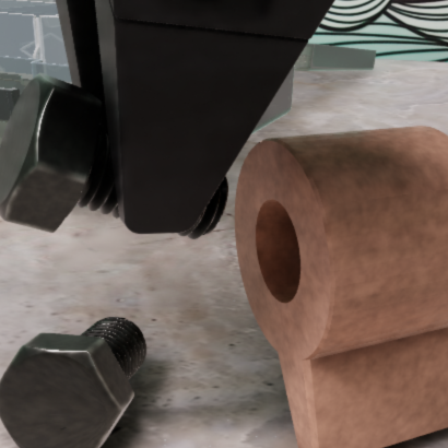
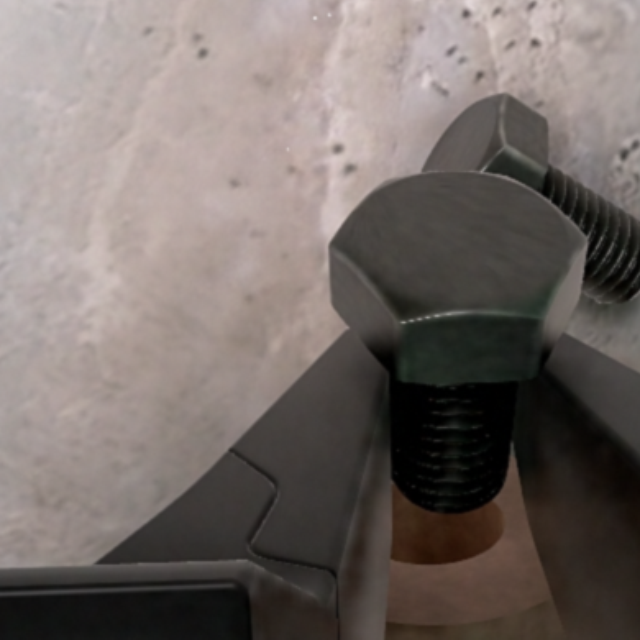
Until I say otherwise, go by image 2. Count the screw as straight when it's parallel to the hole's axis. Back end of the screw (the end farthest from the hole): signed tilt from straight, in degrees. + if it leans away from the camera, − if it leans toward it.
-23°
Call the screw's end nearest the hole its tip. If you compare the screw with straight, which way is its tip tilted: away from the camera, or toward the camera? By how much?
Away from the camera, 23 degrees
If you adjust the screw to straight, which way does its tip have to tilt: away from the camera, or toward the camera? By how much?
Toward the camera, 23 degrees
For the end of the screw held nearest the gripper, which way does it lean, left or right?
right
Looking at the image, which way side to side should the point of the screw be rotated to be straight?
Right
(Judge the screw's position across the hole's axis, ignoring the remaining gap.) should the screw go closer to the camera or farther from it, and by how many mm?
farther from the camera, 10.0 mm
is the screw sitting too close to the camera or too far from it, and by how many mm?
too close to the camera, 10.0 mm
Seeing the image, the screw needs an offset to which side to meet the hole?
The left
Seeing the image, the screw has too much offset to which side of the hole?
The right
